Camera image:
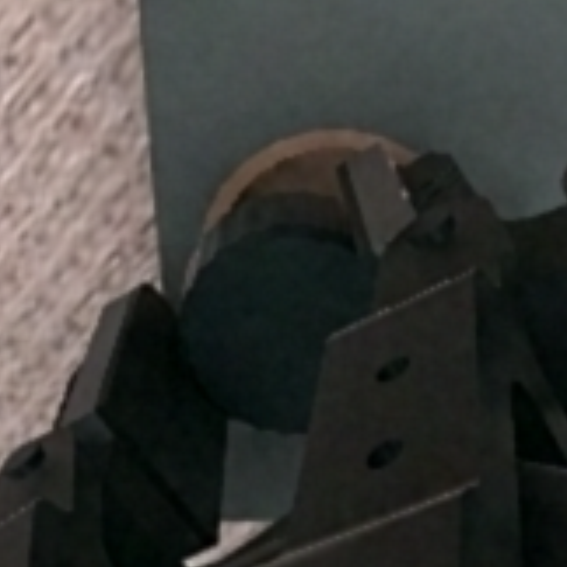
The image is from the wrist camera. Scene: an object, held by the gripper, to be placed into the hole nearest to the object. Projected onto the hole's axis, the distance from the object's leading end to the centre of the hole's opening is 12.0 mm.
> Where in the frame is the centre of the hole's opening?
(334, 259)

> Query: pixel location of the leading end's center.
(294, 295)

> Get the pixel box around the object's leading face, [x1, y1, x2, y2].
[184, 189, 404, 393]

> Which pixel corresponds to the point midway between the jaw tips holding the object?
(280, 298)

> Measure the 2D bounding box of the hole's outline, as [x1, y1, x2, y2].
[217, 147, 450, 361]

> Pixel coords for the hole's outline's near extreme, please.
(326, 147)

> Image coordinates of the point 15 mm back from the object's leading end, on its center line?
(295, 340)

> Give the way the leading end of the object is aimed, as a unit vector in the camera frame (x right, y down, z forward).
[0.00, -0.36, 0.93]

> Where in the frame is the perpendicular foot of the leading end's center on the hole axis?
(338, 293)

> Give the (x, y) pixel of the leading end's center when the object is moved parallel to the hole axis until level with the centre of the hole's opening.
(293, 261)

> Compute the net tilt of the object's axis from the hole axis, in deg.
4°
